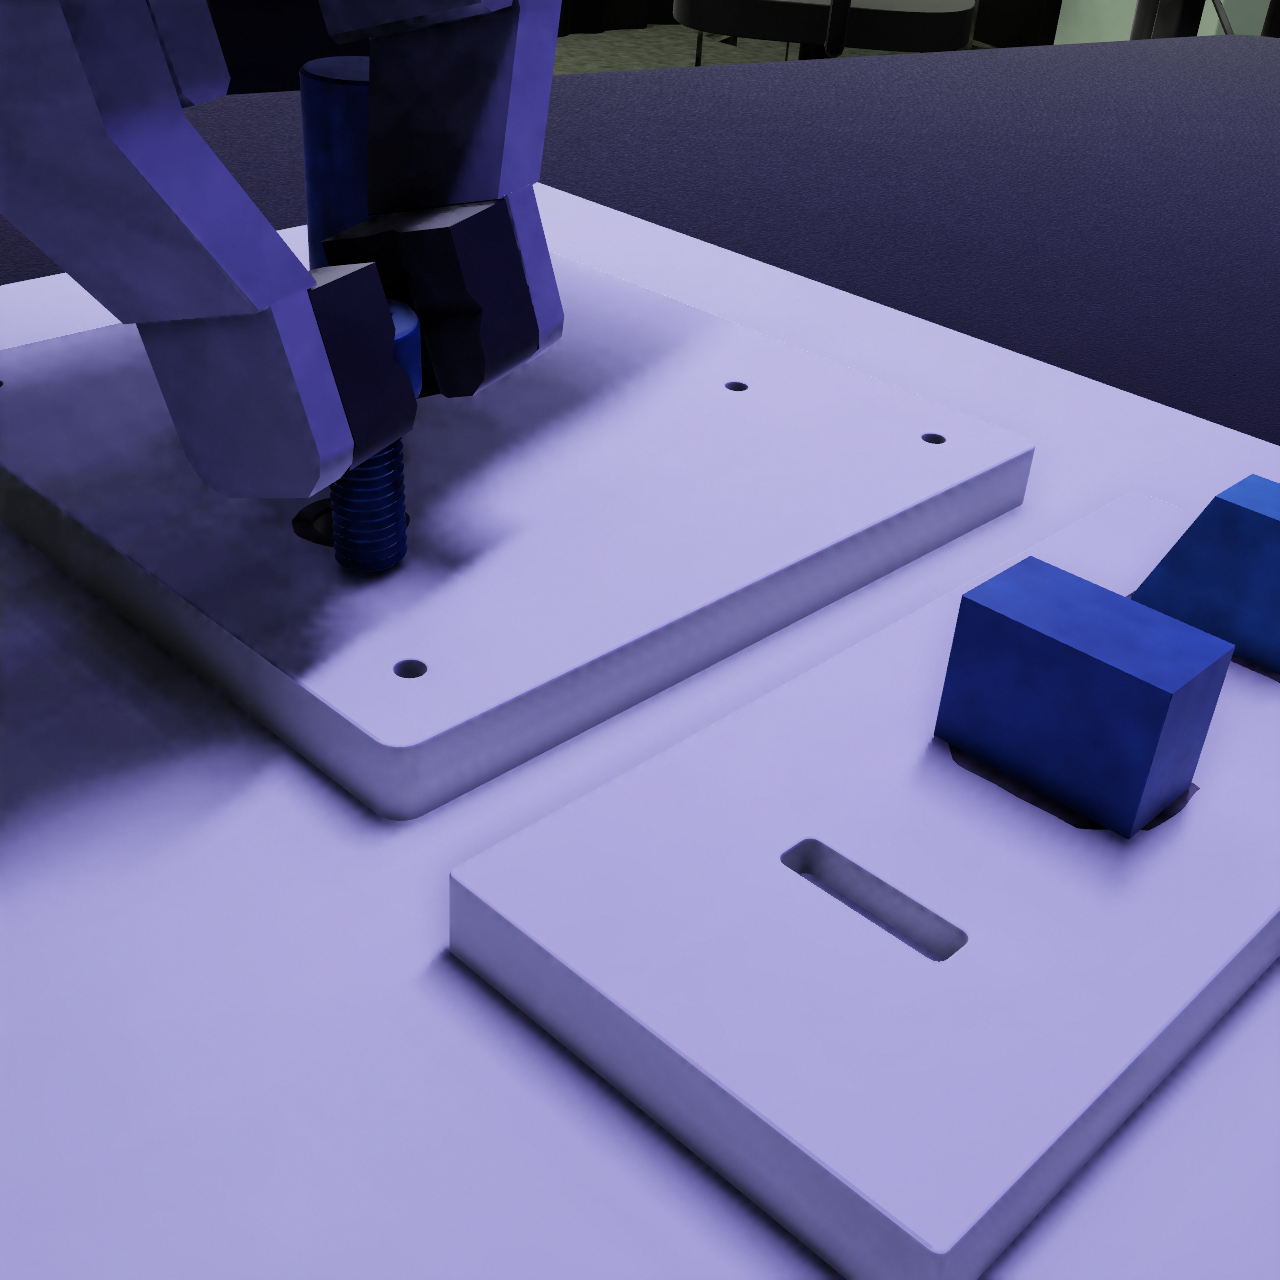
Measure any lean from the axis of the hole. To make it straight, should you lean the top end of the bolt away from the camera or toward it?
away
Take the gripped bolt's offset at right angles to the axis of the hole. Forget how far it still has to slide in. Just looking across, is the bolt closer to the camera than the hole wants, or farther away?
closer
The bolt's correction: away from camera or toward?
Away from the camera.
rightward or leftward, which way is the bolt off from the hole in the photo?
rightward
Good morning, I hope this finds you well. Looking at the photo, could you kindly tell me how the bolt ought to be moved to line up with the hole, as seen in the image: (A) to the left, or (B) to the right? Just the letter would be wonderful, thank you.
A
